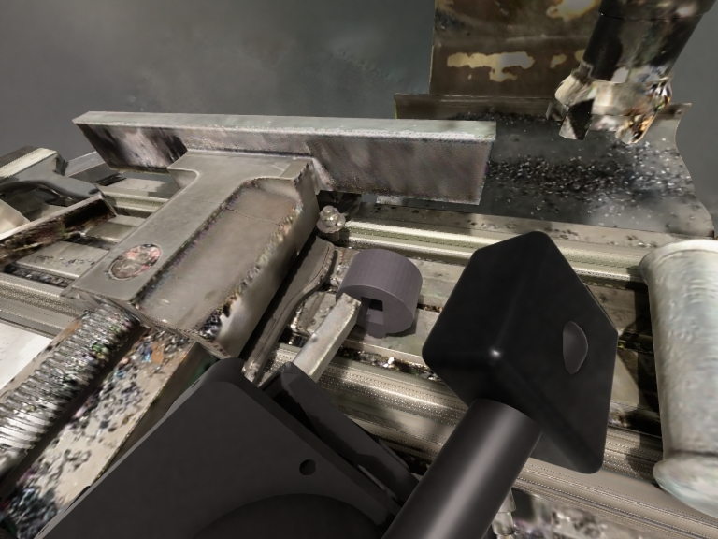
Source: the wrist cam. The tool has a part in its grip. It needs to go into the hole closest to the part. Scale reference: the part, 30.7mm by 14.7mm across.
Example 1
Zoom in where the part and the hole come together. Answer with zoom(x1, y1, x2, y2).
zoom(260, 240, 440, 420)
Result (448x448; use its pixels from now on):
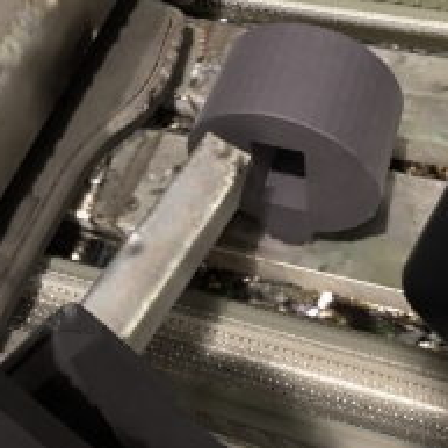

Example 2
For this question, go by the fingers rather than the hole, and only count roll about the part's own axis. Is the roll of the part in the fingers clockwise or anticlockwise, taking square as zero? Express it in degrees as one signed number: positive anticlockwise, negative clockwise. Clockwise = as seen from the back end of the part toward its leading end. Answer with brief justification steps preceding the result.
Across its leading end, its midline runs from x=202, y=158 to x=245, y=183
Square in the fingers, that would run from x=207, y=153 to x=240, y=187
So it's rolled about 30° anticlockwise
Answer: 30

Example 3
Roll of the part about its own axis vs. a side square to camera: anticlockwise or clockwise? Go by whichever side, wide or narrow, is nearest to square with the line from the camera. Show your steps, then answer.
Across its leading end, its midline runs from x=202, y=158 to x=245, y=183
Square to the camera, that would run from x=203, y=156 to x=244, y=185
So it's rolled about 11° anticlockwise
Answer: anticlockwise

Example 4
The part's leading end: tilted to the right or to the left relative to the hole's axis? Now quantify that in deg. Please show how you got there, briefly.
Leading end at x=223, y=170
30 mm back along its center line: x=168, y=250
If it were straight, that would be at x=186, y=260
The difference has a component of 21.2 px to the left
At about 3.67 px/mm, that's 21.2 / 3.67 = 5.8 mm
Its back end leans asin(5.8 / 30) = 11° that way, so its leading end points to the right
Answer: 11° right

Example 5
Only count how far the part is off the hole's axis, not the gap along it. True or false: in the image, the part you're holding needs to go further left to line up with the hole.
False

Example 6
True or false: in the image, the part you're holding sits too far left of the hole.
True

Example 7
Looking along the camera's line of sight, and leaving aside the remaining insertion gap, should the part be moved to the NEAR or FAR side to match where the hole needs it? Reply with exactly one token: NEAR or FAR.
FAR

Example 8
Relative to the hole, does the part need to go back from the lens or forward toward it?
Back from the lens, 3.0 mm.

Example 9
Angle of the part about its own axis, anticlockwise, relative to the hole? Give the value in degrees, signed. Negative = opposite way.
-14

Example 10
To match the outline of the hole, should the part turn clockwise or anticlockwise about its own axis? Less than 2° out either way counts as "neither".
anticlockwise
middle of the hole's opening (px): x=280, y=177
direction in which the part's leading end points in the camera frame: [0.49, -0.64, 0.59]
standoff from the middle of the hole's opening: 6.7 mm
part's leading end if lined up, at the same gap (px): x=273, y=195
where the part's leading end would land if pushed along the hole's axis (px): x=231, y=152
